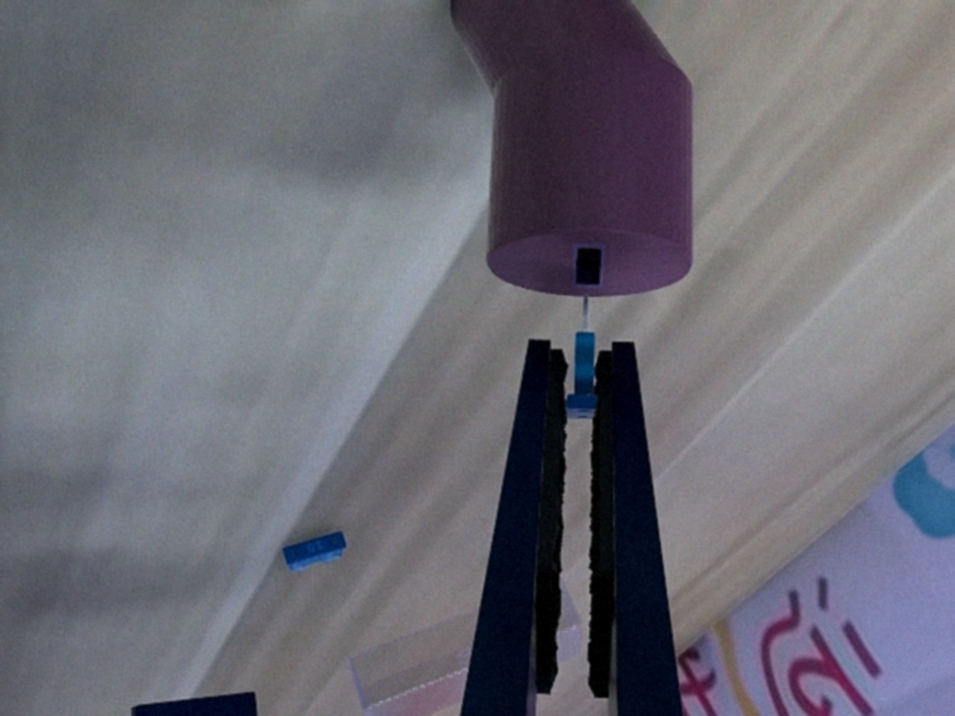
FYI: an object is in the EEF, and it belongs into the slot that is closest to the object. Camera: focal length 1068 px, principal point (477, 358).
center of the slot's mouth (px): (588, 267)
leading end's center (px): (585, 300)
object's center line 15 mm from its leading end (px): (583, 390)
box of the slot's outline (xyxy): [575, 248, 601, 284]
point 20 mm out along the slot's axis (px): (585, 387)
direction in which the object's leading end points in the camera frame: [0.04, -0.99, 0.14]
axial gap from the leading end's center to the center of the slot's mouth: 4.4 mm
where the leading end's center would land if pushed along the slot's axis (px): (586, 275)
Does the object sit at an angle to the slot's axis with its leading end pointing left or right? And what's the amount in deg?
0.0 deg
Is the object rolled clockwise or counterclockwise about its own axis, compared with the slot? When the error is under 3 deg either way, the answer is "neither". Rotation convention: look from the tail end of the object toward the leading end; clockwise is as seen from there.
neither
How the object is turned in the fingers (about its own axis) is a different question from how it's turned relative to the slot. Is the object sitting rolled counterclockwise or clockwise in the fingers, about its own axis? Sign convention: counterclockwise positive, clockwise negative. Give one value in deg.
-0.5
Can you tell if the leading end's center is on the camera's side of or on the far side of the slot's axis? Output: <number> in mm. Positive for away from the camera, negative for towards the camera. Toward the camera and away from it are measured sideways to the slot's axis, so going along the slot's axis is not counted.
4.5
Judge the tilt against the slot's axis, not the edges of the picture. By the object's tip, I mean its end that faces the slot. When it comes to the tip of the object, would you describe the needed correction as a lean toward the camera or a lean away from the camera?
Away
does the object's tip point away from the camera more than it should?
no
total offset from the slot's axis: 4.6 mm
